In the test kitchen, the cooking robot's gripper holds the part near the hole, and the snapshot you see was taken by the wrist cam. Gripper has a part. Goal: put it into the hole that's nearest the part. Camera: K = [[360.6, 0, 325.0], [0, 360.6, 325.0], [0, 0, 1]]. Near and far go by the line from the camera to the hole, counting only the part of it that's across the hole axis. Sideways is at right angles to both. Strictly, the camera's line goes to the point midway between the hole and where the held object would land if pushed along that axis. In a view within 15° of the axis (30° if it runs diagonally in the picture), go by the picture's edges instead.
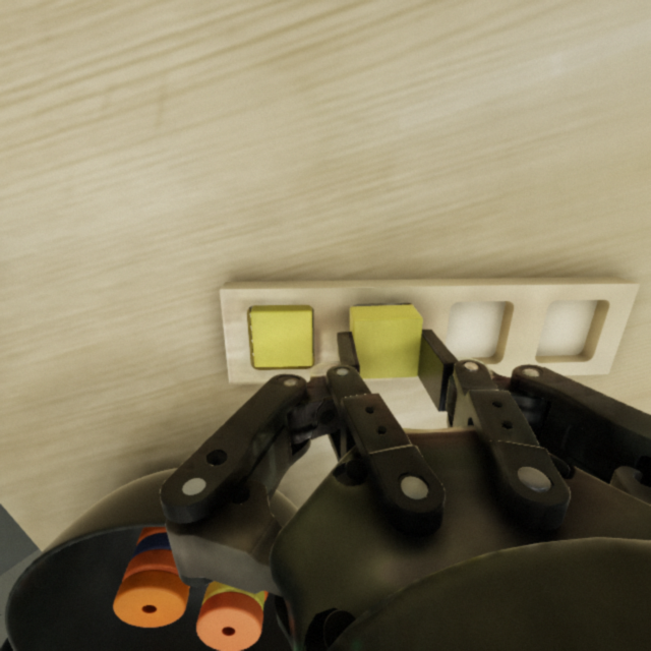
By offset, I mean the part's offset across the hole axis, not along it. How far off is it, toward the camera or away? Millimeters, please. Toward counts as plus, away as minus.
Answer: +6 mm
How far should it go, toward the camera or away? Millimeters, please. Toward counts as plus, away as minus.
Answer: -6 mm
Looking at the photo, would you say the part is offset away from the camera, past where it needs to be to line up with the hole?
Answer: No
